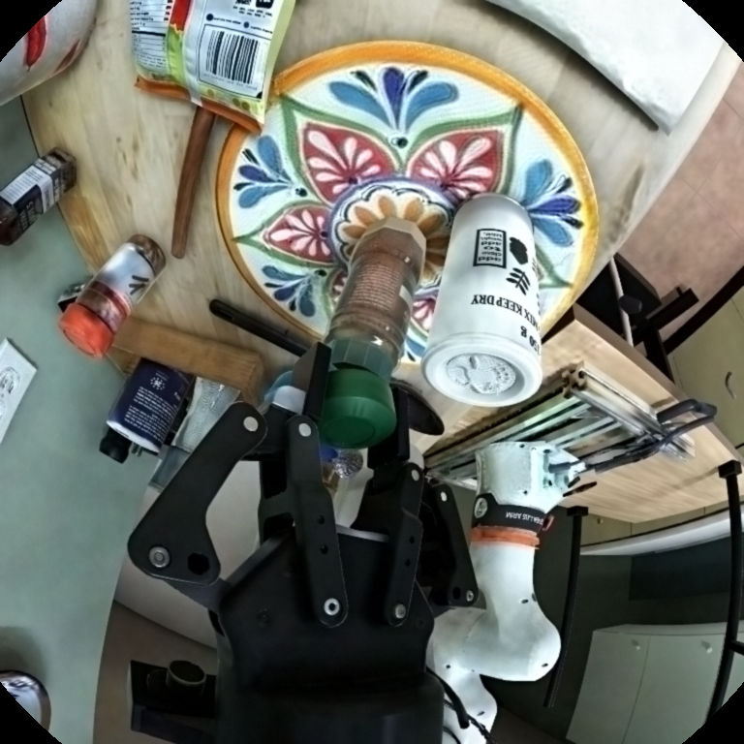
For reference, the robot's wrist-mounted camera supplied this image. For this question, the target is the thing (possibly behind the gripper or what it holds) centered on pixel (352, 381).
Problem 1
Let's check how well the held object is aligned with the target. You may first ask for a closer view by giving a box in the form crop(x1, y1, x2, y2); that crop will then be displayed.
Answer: crop(290, 320, 420, 450)
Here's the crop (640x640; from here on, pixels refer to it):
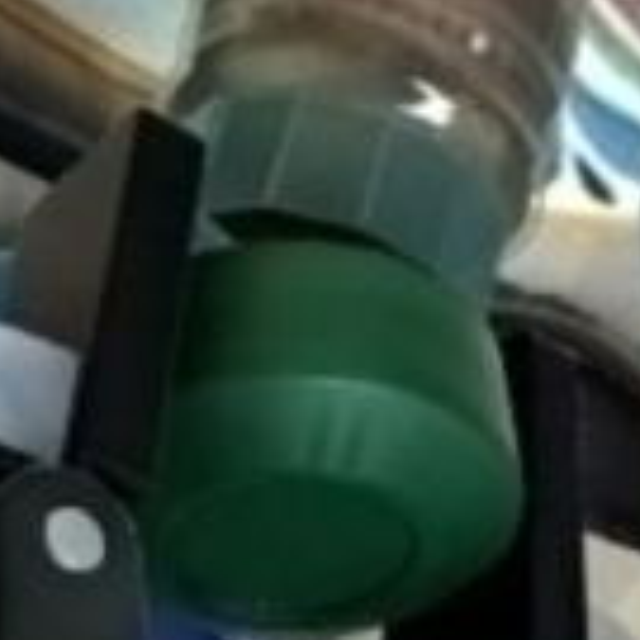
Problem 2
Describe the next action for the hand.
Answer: Swing the held object's tail end 13° to the left and 15° away from the viewer, pivoting on its leading end. Then slide it straight on.
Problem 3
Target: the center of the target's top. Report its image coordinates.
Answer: [307, 304]
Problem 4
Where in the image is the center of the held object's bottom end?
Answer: [287, 388]
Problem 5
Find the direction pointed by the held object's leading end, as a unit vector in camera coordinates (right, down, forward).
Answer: [-0.06, -0.72, 0.69]
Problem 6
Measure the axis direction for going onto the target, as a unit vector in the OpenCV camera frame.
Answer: [0.22, -0.83, 0.52]
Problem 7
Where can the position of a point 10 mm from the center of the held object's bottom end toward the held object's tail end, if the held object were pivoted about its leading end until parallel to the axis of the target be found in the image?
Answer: [260, 483]
